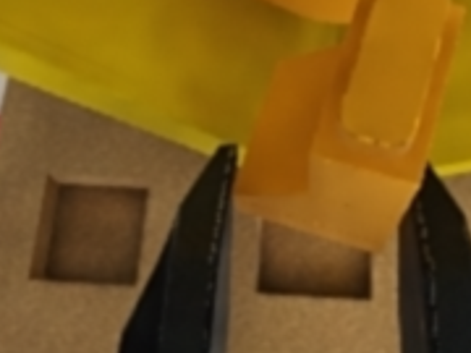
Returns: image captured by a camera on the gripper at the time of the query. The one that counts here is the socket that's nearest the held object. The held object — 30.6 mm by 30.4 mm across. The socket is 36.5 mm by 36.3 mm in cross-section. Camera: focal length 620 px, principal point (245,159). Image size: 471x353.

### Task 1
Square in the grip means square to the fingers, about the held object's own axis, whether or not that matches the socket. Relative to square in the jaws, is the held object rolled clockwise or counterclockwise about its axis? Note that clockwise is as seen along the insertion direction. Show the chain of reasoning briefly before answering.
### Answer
Across its leading end, its midline runs from (259,145) to (399,185)
Square in the fingers, that would run from (256,163) to (401,166)
So it's rolled about 16° clockwise
Answer: Clockwise

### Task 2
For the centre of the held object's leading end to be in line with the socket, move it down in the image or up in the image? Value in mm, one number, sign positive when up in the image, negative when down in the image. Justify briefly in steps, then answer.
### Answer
Leading end at (328,164), socket at (314,238)
Gap along the axis ≈ 69.2 mm
Pushed straight in, it lands at (325,234)
Its miss has a component of 3.5 px up in the image
Scale that way ≈ 3.12 px/mm
Offset = 3.5 / 3.12 = 1.1 mm
Answer: -1.1

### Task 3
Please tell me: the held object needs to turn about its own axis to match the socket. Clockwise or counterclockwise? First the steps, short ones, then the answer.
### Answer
Across its leading end, its midline runs from (259,145) to (399,185)
Matched to the socket, that would run from (256,162) to (401,167)
So it's rolled about 14° clockwise
Answer: Counterclockwise
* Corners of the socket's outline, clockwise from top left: (260,181), (373,185), (372,300), (252,293)
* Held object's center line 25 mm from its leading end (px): (332,117)
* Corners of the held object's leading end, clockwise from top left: (280,84), (417,120), (380,254), (236,210)
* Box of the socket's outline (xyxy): [252, 181, 373, 300]
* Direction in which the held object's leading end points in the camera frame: [0.09, 0.34, 0.94]
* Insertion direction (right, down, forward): [0.11, 0.33, 0.94]
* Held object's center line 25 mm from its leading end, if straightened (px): (329,118)
